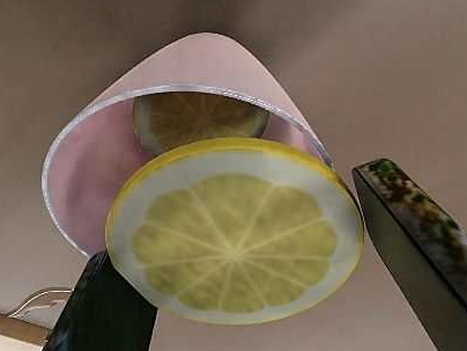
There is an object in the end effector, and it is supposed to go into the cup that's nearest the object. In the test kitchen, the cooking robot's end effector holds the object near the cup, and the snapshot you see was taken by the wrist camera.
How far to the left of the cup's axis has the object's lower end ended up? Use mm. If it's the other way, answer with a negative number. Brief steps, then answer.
Leading end at [233, 242], cup at [193, 217]
Gap along the axis ≈ 7.7 mm
Pushed straight in, it lands at [232, 216]
Its miss has a component of 39.0 px right
Scale that way ≈ 3.82 px/mm
Offset = 39.0 / 3.82 = 10.2 mm
Answer: -10.2
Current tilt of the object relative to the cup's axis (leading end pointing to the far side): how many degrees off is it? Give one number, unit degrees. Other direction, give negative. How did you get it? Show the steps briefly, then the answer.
Leading end at [233, 242]
10 mm back along its center line: [235, 283]
If it were straight, that would be at [235, 285]
The difference has a component of 2.5 px to the near side
At about 2.55 px/mm, that's 2.5 / 2.55 = 1.0 mm
Its tail end leans asin(1.0 / 10) = 6° that way, so its leading end points to the far side
Answer: 6
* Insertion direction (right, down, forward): [-0.01, -0.55, 0.83]
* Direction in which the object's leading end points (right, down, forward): [0.00, -0.47, 0.88]
